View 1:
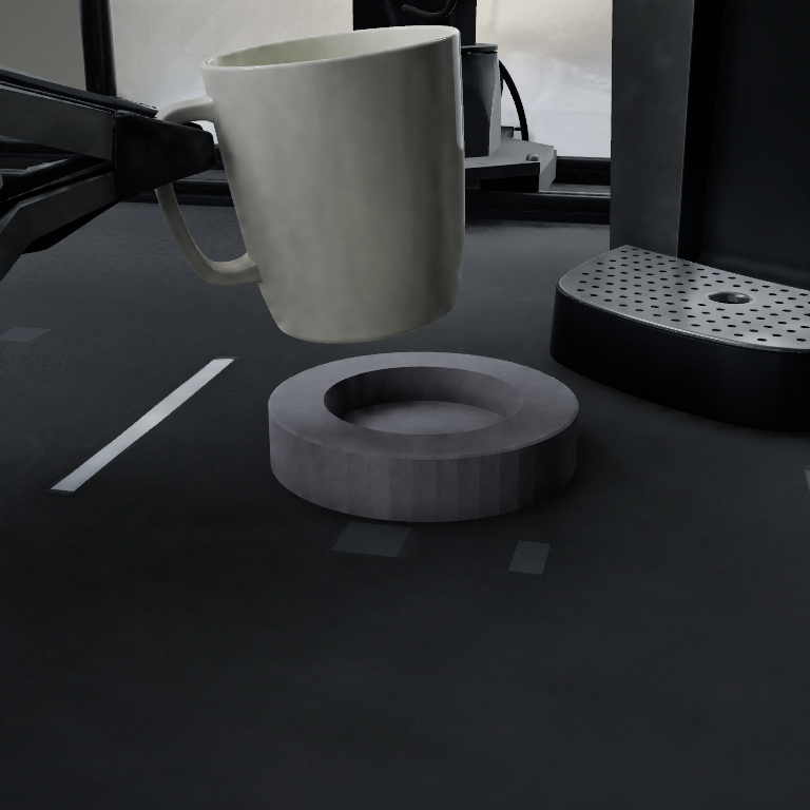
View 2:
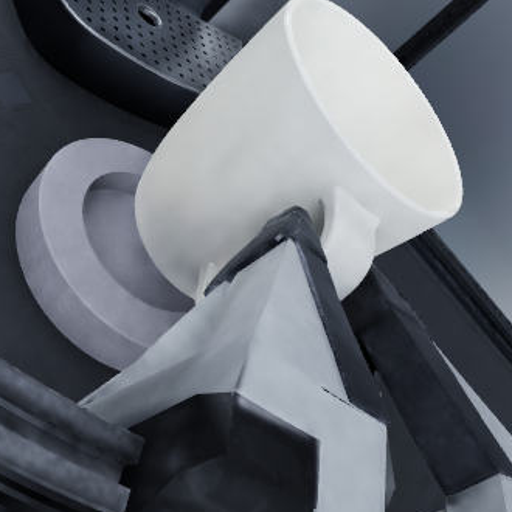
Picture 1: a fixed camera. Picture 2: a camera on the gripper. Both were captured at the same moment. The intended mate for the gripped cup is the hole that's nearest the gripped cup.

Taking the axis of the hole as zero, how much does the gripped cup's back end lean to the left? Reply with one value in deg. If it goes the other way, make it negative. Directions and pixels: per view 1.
7
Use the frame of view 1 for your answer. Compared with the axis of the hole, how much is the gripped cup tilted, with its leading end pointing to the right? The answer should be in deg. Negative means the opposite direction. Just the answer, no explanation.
7
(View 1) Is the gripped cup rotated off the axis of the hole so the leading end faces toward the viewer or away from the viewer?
away
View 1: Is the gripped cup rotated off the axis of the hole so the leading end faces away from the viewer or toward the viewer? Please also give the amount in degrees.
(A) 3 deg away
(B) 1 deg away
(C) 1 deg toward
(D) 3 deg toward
A
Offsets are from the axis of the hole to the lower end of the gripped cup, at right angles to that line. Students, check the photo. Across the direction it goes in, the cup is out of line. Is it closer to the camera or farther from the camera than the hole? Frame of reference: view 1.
Closer
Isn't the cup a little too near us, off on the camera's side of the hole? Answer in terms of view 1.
Yes
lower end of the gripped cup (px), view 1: (366, 313)
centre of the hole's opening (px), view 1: (423, 397)
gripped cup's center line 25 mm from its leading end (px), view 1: (356, 241)
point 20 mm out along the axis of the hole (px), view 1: (423, 343)
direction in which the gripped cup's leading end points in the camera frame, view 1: [0.12, 0.91, 0.39]
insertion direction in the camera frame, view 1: [0.00, 0.94, 0.35]
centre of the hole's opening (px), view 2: (153, 238)
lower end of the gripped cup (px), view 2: (201, 233)
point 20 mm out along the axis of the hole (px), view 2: (181, 212)
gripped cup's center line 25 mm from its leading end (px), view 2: (245, 201)
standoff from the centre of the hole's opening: 33 mm
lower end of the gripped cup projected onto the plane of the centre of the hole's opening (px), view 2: (150, 277)
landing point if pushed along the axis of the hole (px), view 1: (367, 406)
